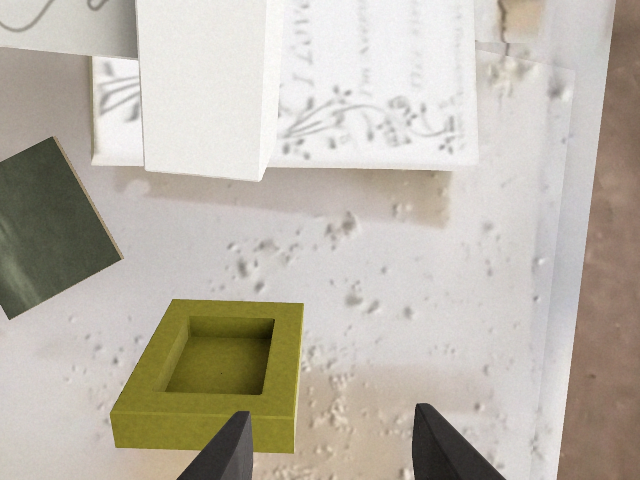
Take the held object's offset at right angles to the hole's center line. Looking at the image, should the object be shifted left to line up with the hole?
Yes

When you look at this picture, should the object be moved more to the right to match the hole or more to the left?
left

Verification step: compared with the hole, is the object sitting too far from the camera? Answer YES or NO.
NO

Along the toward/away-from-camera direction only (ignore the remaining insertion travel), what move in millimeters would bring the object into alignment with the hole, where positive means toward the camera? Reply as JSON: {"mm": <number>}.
{"mm": -7.1}

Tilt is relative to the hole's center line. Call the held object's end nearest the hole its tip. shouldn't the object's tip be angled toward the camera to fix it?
yes

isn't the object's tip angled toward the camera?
no

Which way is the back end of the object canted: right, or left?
It's canted right.
